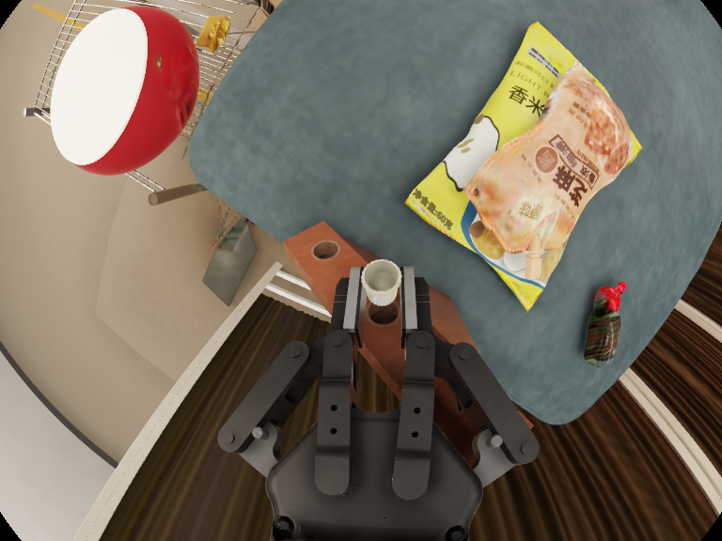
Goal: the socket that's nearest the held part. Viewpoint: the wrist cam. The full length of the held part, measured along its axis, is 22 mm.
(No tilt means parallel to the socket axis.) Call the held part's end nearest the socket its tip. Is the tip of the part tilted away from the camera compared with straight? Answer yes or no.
yes
